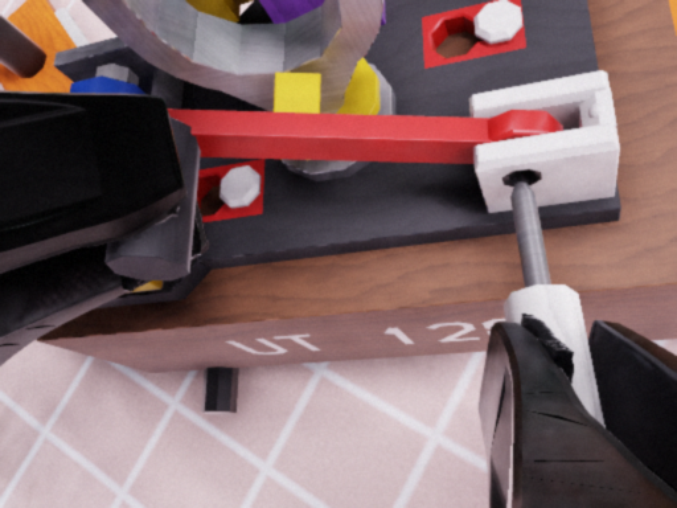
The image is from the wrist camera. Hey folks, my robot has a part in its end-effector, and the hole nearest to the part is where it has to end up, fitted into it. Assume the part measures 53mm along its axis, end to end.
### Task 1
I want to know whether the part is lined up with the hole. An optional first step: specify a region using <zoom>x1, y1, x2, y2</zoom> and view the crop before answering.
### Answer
<zoom>420, 140, 640, 360</zoom>
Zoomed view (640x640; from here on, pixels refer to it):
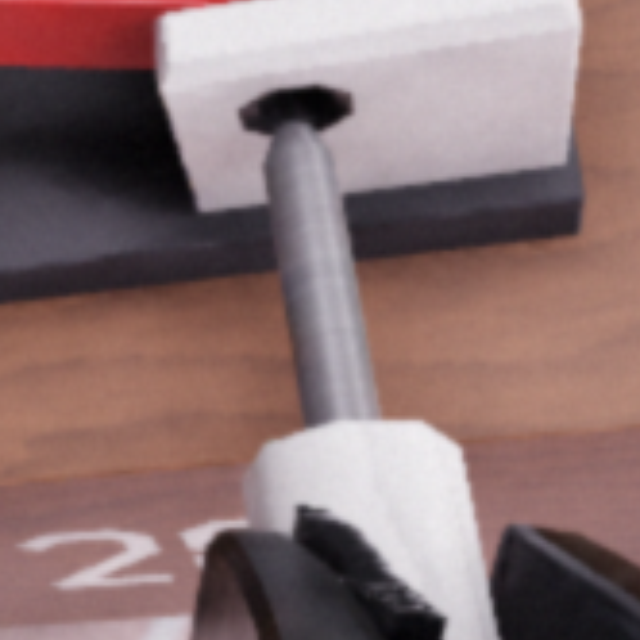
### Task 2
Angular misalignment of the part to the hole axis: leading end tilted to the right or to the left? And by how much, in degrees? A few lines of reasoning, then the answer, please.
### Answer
Leading end at (292,129)
30 mm back along its center line: (357,513)
If it were straight, that would be at (334,530)
The difference has a component of 24.4 px to the right
At about 15.73 px/mm, that's 24.4 / 15.73 = 1.6 mm
Its tail end leans asin(1.6 / 30) = 3° that way, so its leading end points to the left
Answer: Left, 3°
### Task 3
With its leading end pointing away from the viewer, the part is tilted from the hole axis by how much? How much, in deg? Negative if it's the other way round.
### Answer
6
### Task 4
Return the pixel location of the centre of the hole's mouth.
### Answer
(295,110)
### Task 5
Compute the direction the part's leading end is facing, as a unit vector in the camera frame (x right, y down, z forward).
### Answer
[-0.01, -0.89, 0.46]
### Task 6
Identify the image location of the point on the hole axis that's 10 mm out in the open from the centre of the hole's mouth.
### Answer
(308,237)
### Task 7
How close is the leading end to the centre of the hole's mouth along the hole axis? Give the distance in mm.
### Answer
1.3 mm
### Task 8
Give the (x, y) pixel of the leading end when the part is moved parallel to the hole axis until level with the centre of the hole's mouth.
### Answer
(290,112)
